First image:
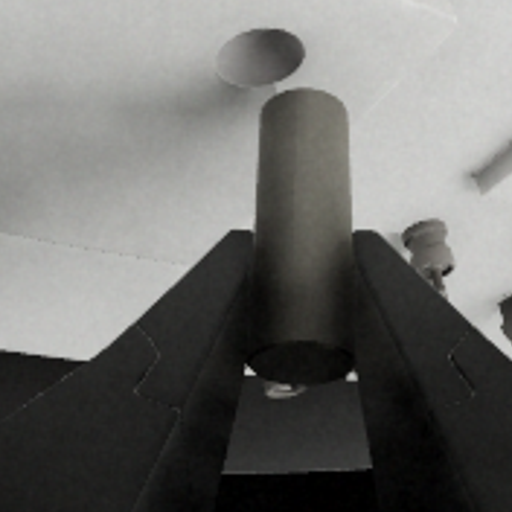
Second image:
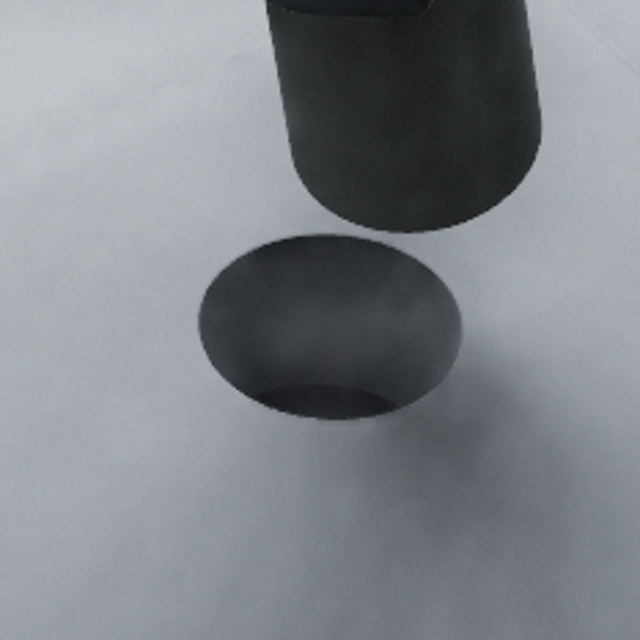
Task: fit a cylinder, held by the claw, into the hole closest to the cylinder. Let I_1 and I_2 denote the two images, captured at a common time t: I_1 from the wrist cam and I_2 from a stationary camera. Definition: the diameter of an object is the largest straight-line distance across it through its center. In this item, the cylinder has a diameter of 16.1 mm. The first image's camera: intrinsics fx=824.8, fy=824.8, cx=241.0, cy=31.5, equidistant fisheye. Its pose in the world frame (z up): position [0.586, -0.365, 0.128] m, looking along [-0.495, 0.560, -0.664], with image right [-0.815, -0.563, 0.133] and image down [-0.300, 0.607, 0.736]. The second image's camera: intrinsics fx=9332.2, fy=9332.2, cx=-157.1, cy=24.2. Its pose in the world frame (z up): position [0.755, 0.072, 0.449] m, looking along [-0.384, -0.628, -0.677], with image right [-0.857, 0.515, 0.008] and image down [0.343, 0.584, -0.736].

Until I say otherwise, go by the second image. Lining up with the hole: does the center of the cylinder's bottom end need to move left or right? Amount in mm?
left, 4.7 mm
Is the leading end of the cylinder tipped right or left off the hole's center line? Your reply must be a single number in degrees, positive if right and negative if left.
+8
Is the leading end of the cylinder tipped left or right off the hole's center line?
right
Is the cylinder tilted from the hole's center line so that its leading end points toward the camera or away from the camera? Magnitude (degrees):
away, 9°
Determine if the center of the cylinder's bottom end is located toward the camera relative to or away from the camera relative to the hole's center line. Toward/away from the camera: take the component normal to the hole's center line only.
away
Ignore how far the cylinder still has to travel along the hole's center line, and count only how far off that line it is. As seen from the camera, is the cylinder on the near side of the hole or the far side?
far
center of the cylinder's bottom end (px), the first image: (304, 116)
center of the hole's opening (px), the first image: (260, 59)
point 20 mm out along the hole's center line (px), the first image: (277, 146)
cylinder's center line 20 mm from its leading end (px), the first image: (303, 206)
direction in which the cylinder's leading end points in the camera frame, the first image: [0.05, -0.68, 0.73]
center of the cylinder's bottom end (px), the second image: (416, 138)
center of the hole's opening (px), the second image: (330, 325)
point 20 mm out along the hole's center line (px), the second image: (344, 97)
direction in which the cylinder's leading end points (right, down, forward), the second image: [0.14, 0.63, 0.76]
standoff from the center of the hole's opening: 12.2 mm
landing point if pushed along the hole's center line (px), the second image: (407, 275)
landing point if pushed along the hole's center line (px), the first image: (292, 65)
